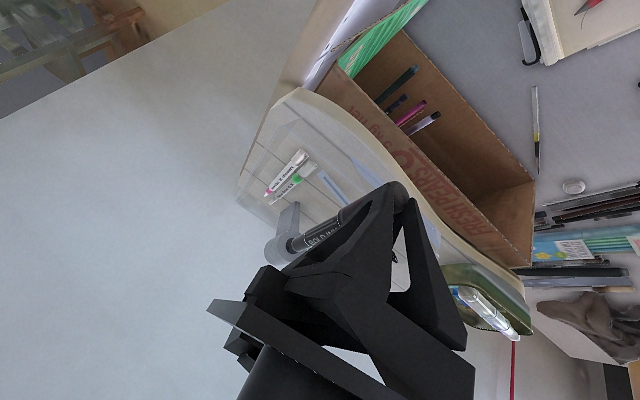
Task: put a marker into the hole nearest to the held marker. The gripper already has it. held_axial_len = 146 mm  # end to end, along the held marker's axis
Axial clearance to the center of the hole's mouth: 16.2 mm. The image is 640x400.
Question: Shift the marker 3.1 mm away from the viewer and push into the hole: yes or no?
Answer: No. Swing the marker's tail end 3 degrees toward the bottom of the picture and 4 degrees toward the viewer, pivoting on its leading end. Then make that move, and guide it straight in.
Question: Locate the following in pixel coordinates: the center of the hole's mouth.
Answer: [292, 245]
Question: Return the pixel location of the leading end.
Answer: [296, 245]
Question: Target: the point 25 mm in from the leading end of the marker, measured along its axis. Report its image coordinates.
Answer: [307, 239]
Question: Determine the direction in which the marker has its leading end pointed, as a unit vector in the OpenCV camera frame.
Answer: [-0.51, 0.36, 0.79]
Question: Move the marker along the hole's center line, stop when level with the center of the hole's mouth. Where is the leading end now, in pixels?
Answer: [290, 247]
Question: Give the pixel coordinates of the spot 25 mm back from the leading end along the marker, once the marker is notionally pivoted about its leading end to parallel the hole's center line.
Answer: [306, 241]
